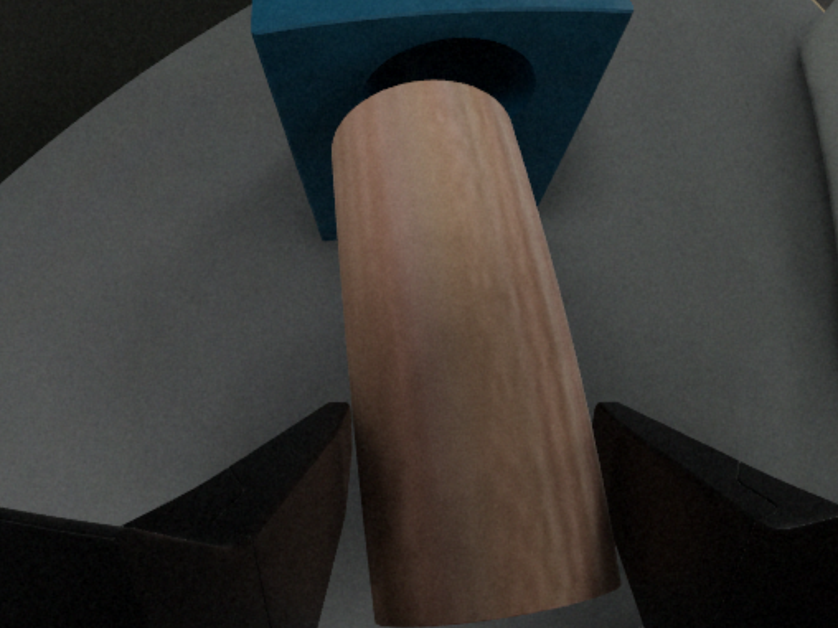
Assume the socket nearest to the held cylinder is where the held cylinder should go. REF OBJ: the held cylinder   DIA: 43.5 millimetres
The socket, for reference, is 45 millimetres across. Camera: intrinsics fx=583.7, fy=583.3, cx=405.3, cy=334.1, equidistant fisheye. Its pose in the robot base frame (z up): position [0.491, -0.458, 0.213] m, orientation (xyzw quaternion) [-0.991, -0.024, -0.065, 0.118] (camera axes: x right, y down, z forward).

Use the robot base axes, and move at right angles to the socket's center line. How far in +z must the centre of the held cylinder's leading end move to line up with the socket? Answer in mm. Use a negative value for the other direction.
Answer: 0
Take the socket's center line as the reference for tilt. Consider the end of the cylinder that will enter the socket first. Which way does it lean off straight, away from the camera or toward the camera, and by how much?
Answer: Away from the camera, 11°
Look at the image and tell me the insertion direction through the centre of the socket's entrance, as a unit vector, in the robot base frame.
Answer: [-0.15, 0.99, 0.00]
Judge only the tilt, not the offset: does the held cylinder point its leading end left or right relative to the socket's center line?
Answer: Left
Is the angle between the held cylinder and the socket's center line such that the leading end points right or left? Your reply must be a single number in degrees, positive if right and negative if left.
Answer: -2
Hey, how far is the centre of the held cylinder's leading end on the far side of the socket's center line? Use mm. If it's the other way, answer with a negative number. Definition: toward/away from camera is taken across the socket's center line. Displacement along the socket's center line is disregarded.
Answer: -3
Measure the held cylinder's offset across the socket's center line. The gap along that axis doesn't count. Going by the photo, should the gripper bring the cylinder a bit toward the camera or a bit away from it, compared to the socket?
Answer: A bit away from the camera, 3 mm.
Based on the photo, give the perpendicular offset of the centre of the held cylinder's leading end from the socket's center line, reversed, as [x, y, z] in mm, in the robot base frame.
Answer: [8.9, 1.4, -0.3]
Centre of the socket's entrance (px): x=449, y=95
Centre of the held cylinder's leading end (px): x=422, y=146
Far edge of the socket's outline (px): x=455, y=139
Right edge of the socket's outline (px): x=536, y=83
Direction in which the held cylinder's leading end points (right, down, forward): [-0.12, -0.91, 0.40]
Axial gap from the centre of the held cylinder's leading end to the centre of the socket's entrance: 16 mm
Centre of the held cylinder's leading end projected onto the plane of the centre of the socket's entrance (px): x=414, y=94
